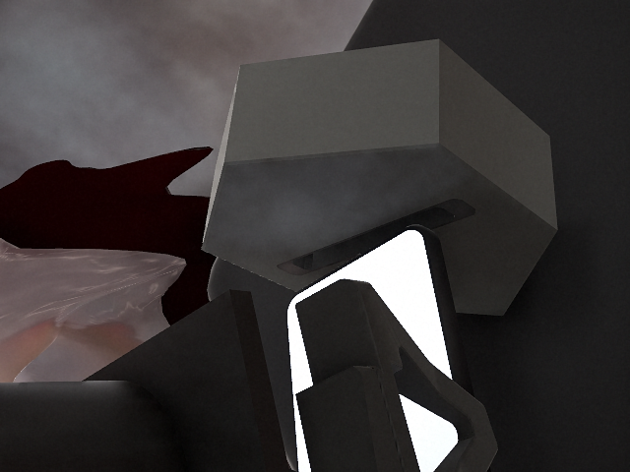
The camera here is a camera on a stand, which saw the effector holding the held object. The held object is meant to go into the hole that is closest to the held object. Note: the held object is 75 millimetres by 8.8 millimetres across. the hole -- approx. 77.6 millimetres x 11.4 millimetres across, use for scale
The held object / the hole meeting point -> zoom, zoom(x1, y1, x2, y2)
zoom(140, 40, 490, 390)
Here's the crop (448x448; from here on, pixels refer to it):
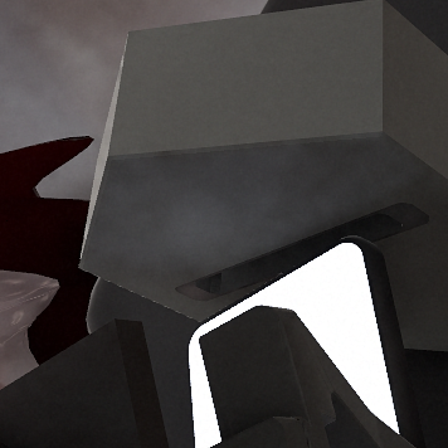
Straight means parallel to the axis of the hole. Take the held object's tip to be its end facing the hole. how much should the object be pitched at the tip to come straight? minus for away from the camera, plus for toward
+6°
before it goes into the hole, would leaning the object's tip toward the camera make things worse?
no
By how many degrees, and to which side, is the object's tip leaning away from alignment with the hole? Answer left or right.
10 degrees, left
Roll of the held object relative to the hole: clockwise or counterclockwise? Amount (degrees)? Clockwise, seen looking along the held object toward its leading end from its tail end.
0°
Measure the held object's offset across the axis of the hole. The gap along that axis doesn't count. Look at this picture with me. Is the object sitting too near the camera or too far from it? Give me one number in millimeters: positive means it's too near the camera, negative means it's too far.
-2 mm
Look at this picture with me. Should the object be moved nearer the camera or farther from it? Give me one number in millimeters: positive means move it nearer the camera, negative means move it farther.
+2 mm
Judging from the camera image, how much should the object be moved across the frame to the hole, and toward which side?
4 mm toward the right
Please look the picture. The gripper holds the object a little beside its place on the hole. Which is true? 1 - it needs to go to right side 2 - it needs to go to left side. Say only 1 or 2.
1
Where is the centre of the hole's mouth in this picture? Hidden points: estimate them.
(290, 258)
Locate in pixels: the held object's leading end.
(274, 283)
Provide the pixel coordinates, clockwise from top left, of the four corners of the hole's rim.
(190, 283), (382, 211), (407, 227), (215, 295)
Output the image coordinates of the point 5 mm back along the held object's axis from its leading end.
(276, 298)
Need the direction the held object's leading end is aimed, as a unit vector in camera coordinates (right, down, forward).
[-0.09, -0.83, 0.55]
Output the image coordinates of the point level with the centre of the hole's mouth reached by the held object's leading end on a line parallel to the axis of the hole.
(276, 260)
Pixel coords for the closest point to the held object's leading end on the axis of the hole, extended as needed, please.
(289, 281)
